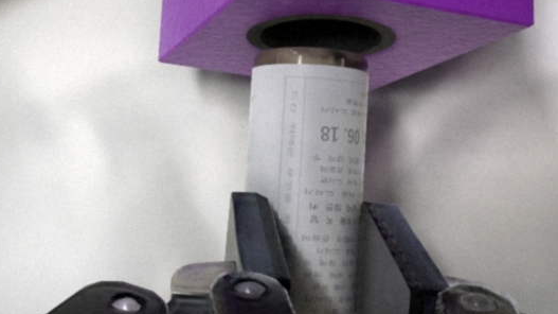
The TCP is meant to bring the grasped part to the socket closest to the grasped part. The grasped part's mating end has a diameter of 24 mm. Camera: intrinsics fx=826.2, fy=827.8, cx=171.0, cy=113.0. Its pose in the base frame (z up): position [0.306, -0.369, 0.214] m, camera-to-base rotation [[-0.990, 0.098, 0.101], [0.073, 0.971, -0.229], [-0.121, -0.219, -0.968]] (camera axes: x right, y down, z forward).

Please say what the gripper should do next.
Tilt the grasped part's back end 8° closer to the camera, pivoting on its leading end. Shift the grasped part 1.8 mm right. Then guide it straight in.
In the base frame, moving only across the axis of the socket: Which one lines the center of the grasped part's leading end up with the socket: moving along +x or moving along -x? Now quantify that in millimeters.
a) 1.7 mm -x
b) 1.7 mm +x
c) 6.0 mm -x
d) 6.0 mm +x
a
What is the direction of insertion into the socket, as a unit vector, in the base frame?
[-0.14, -0.99, 0.00]
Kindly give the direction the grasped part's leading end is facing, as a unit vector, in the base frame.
[-0.16, -0.98, 0.13]
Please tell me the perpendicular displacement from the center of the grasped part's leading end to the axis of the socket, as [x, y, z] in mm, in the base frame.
[-1.7, 0.2, 0.0]
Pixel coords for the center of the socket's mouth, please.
(319, 38)
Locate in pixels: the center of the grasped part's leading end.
(310, 54)
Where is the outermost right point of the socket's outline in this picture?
(381, 39)
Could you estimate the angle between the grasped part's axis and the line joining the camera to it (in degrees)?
81°
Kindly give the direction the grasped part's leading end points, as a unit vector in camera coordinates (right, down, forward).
[0.07, -0.99, 0.08]
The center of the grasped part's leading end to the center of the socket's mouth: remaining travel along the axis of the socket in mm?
3.6 mm
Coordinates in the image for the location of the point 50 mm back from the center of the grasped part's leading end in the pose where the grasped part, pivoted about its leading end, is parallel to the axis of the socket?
(302, 299)
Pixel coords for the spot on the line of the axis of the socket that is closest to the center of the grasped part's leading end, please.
(319, 55)
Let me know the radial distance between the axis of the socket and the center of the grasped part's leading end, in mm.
1.8 mm
